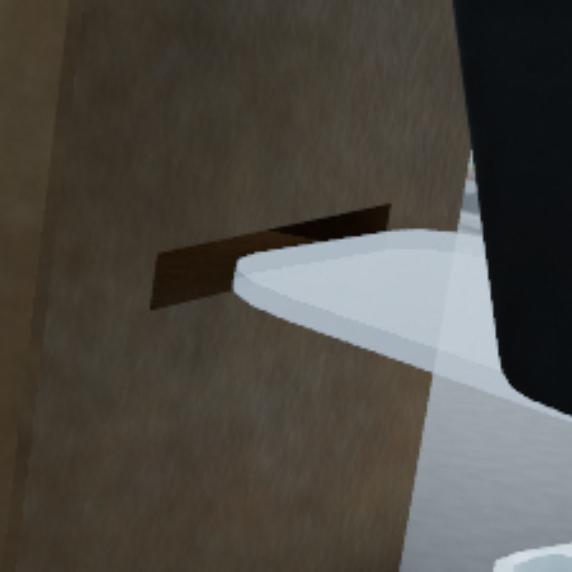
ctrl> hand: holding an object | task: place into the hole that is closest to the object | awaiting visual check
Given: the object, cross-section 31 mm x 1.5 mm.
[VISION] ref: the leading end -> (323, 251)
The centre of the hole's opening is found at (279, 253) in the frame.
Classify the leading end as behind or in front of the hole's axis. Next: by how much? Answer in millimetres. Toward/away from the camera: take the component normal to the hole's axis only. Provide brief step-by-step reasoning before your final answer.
Leading end at (323, 251), hole at (279, 253)
Gap along the axis ≈ 1.5 mm
Pushed straight in, it lands at (301, 247)
Its miss has a component of 20.5 px away from the viewer
Scale that way ≈ 6.39 px/mm
Offset = 20.5 / 6.39 = 3.2 mm
Answer: 3.2 mm behind
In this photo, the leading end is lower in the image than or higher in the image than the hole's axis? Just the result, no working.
higher
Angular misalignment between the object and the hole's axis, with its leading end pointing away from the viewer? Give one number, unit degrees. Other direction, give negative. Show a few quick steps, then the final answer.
If it were straight, the object would be seen about 67° from end-on
It's seen about 62° from end-on
Its rear end leans 67 - 62 = 5° toward the viewer, so its leading end points away from the viewer
Answer: 5
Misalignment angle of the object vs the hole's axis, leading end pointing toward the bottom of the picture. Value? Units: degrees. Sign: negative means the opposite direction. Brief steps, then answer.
Leading end at (323, 251)
10 mm back along its center line: (464, 296)
If it were straight, that would be at (474, 282)
The difference has a component of 16.3 px toward the bottom of the picture
At about 14.85 px/mm, that's 16.3 / 14.85 = 1.1 mm
Its rear end leans asin(1.1 / 10) = 6° that way, so its leading end points toward the top of the picture
Answer: -6
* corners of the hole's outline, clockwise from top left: (157, 253), (391, 203), (383, 253), (149, 311)
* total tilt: 8°
